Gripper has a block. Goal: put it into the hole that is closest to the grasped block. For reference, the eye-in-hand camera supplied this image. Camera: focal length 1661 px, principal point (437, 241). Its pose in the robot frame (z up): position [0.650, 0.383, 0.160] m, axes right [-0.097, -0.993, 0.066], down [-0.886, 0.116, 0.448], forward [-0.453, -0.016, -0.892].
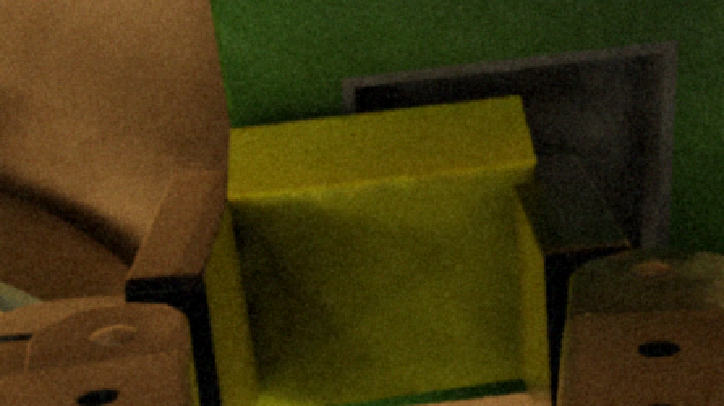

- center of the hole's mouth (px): (510, 199)
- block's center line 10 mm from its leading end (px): (383, 272)
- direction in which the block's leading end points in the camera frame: [-0.08, -0.54, 0.84]
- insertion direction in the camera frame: [-0.07, -0.45, 0.89]
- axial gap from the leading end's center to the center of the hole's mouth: 2.0 mm
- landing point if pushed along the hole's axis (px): (378, 211)
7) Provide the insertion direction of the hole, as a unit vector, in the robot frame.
[0.00, 0.00, -1.00]
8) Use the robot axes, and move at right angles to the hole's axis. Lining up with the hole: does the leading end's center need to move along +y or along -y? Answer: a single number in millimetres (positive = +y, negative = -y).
-14.1
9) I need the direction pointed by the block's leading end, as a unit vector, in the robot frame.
[0.11, 0.00, -0.99]
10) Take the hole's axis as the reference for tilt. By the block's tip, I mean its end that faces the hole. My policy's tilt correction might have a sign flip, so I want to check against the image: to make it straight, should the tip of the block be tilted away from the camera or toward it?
The tip should be tilted away from the camera.
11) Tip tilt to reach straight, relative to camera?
6° away from the camera.
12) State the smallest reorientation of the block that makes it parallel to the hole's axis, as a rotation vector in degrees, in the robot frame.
[0, 6, 0]
